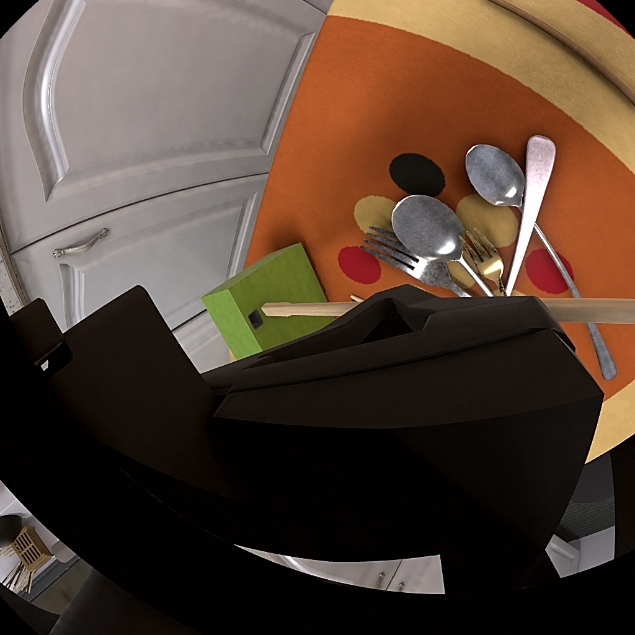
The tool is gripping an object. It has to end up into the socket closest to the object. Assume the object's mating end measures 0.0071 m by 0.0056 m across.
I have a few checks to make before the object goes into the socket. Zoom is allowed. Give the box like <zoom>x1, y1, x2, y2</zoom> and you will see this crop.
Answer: <zoom>200, 250, 300, 350</zoom>
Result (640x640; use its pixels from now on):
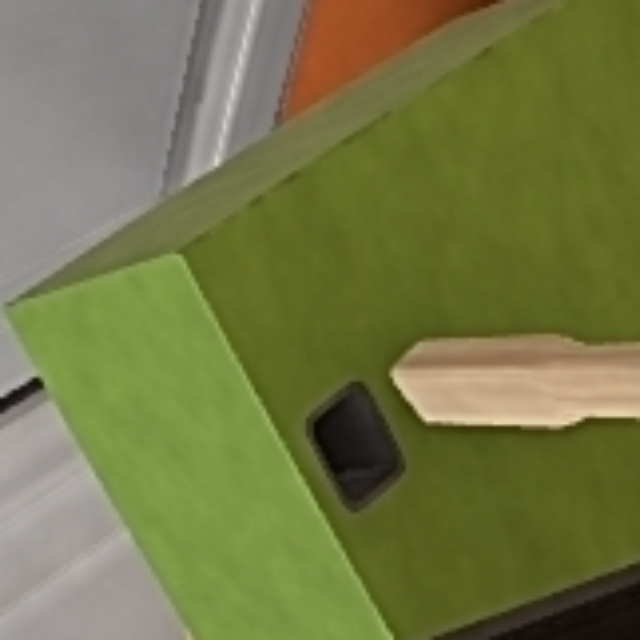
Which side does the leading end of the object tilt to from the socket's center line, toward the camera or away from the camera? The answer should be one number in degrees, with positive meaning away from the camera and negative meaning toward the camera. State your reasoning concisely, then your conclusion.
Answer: If it were straight, the object would be seen about 41° from end-on
It's seen about 26° from end-on
Its rear end leans 41 - 26 = 15° toward the camera, so its leading end points away from the camera
Final answer: 15
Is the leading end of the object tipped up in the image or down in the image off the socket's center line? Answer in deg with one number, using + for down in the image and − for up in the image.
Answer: -5
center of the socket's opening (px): [355, 446]
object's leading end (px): [421, 381]
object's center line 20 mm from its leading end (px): [519, 380]
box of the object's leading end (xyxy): [381, 335, 461, 427]
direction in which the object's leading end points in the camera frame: [-0.59, -0.02, 0.81]
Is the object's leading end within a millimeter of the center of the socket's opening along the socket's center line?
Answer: no
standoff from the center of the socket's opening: 13.5 mm
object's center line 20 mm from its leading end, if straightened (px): [564, 356]
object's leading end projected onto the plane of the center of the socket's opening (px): [337, 396]
